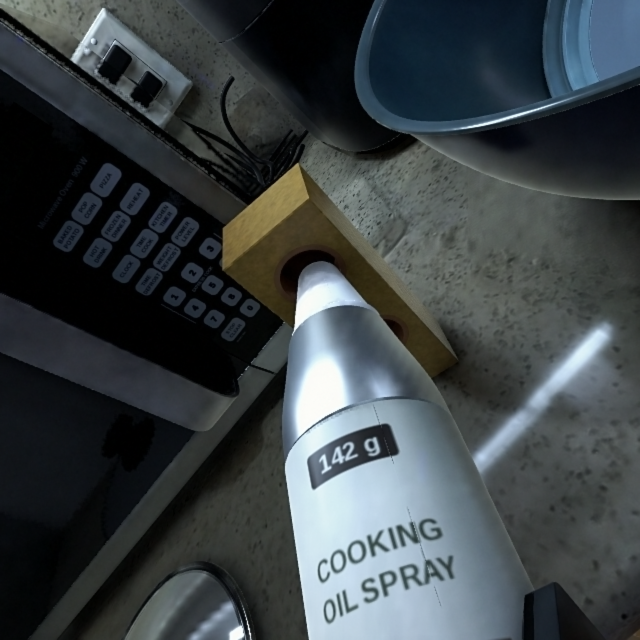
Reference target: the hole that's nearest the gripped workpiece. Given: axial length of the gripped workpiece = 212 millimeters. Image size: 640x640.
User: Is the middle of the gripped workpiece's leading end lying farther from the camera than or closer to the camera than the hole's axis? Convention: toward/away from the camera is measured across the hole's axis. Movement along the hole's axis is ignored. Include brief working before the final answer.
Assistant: Leading end at (318, 274), hole at (310, 276)
Gap along the axis ≈ 3.6 mm
Pushed straight in, it lands at (316, 270)
Its miss has a component of 3.8 px closer to the camera
Scale that way ≈ 1.85 px/mm
Offset = 3.8 / 1.85 = 2.1 mm
Final answer: closer
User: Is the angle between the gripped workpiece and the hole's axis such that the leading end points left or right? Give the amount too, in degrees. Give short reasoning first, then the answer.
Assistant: Leading end at (318, 274)
50 mm back along its center line: (342, 356)
If it were straight, that would be at (338, 351)
The difference has a component of 2.4 px right
At about 2.76 px/mm, that's 2.4 / 2.76 = 0.9 mm
Its back end leans asin(0.9 / 50) = 1° that way, so its leading end points left
Final answer: 1° left
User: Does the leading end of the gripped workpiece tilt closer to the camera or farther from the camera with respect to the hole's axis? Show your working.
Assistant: If it were straight, the gripped workpiece would be seen about 35° from end-on
It's seen about 38° from end-on
Its back end leans 38 - 35 = 3° farther from the camera, so its leading end points closer to the camera
Final answer: closer
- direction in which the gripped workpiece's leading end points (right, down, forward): [-0.18, -0.66, 0.73]
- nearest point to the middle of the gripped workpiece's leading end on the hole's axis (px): (311, 280)
